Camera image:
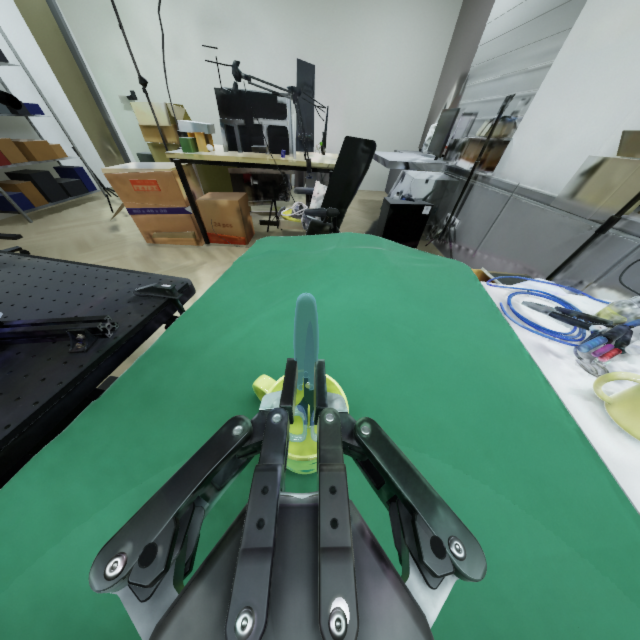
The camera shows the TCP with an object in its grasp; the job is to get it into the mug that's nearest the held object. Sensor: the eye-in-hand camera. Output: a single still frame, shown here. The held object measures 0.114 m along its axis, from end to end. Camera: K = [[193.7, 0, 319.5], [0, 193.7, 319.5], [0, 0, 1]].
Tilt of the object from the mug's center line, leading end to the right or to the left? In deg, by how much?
0°

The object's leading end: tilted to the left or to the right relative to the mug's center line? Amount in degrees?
0°

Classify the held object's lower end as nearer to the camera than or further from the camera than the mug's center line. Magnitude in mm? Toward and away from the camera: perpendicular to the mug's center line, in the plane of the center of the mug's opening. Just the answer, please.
8.1 mm further

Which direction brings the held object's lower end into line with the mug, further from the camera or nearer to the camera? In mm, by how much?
8.1 mm nearer

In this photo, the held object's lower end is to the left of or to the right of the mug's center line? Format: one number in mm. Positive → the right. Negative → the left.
+0.7

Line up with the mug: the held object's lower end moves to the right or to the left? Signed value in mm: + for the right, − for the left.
-0.7

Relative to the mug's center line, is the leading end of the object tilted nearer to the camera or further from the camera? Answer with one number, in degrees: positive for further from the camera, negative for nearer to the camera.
+4
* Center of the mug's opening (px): (305, 407)
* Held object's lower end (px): (305, 387)
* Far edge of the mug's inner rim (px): (304, 370)
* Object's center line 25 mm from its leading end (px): (306, 375)

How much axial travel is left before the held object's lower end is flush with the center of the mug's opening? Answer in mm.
Unclear at this size: probably 13 to 35 mm. A closer look would settle it.
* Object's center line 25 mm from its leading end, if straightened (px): (305, 373)
